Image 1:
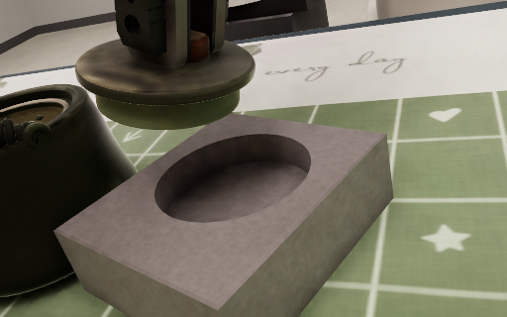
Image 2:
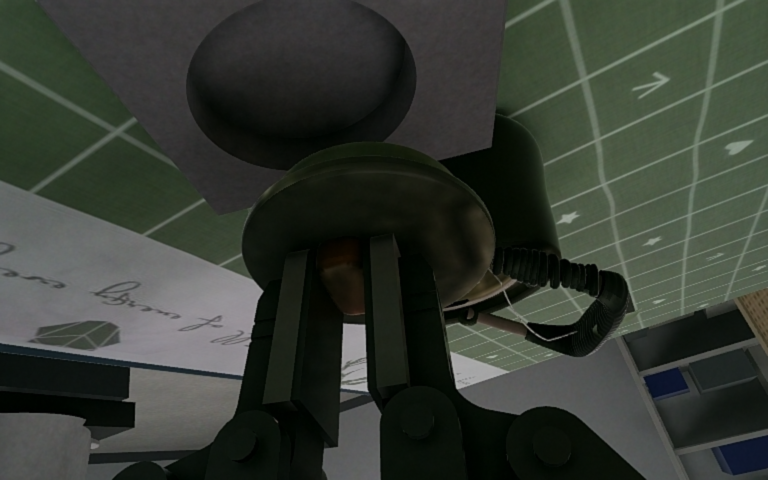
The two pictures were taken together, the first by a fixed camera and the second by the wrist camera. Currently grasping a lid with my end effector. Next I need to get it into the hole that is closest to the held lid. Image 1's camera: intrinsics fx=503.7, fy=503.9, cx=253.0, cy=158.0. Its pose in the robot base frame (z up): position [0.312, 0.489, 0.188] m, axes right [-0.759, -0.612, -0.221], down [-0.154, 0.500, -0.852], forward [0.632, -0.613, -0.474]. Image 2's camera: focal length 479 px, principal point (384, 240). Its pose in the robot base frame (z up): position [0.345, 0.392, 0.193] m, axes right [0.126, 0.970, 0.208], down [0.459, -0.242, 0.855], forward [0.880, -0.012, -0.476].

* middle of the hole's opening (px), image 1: (231, 172)
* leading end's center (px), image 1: (169, 98)
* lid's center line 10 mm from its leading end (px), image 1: (167, 71)
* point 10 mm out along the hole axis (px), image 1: (225, 149)
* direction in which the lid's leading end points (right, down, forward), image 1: [-0.03, 0.86, 0.51]
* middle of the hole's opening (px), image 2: (307, 99)
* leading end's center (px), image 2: (368, 217)
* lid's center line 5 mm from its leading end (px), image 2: (369, 232)
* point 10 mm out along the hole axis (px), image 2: (312, 127)
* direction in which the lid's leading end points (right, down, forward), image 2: [-0.04, -0.76, 0.65]
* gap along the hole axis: 34 mm
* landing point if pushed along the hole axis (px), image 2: (346, 120)
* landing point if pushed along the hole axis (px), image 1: (196, 179)
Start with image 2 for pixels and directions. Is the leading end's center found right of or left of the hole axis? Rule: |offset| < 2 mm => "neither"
right
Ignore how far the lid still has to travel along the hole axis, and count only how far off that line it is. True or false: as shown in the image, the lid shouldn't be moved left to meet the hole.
False
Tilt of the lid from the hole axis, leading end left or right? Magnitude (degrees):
right, 9°
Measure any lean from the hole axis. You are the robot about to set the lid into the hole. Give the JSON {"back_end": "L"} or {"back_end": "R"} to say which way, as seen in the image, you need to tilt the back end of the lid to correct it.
{"back_end": "R"}
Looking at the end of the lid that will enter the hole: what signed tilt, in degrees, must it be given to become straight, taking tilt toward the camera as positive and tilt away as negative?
12°
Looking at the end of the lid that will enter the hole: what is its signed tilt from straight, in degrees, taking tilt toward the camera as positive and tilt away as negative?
-12°
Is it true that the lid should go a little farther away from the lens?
No
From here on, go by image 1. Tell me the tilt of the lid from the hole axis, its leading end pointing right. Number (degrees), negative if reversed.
-14
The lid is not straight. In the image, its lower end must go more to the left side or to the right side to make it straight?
right
